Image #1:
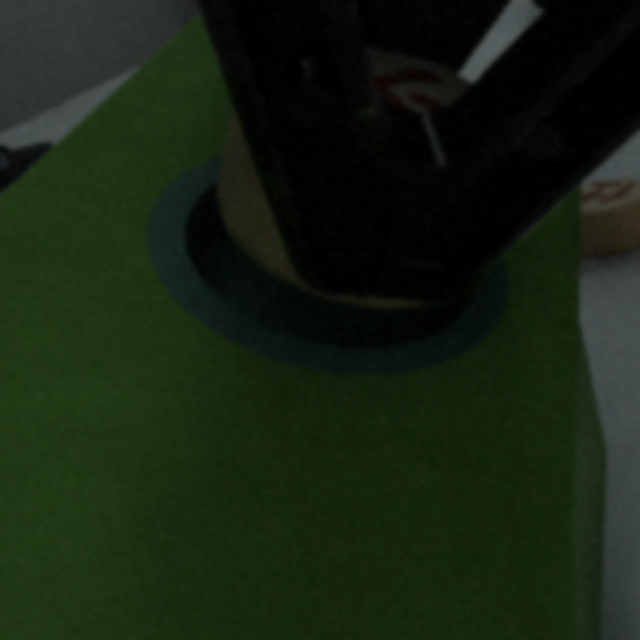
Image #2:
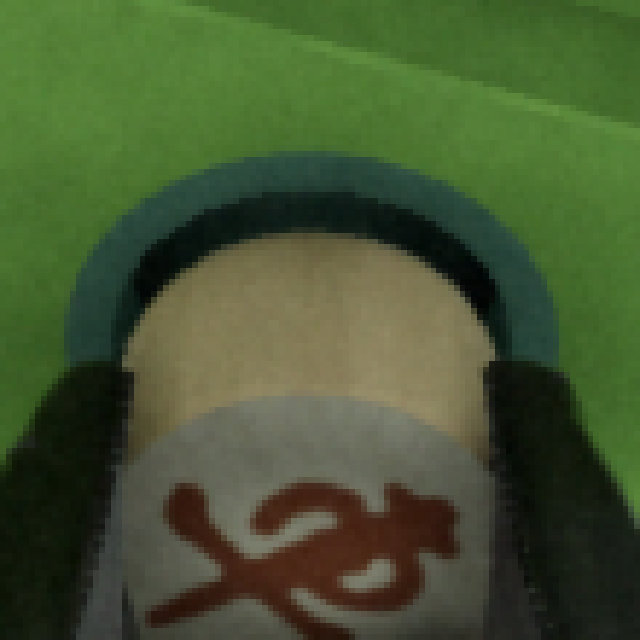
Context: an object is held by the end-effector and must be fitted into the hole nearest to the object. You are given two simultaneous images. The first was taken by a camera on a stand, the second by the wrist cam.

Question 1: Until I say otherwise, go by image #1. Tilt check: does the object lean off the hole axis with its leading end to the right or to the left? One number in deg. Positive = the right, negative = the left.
-3
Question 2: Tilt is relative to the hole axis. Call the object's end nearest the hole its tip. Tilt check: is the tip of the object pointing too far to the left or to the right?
left
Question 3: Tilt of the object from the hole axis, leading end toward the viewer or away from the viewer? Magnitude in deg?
0 deg
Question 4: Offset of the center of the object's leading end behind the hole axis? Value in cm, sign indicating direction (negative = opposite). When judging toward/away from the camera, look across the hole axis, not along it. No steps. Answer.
0.0
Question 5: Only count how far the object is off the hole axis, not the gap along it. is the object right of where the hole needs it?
yes
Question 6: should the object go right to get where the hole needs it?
no
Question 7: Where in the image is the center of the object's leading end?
[353, 221]
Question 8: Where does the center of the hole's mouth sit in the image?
[337, 244]
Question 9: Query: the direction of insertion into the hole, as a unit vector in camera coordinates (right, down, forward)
[-0.27, 0.77, 0.57]
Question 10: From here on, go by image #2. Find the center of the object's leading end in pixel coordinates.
[310, 375]
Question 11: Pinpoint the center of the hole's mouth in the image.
[311, 349]
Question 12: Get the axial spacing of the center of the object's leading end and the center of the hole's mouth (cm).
0.3
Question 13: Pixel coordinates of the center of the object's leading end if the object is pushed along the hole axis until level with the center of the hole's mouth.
[311, 338]
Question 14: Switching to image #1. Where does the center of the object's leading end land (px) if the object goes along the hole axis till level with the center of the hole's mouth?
[347, 245]
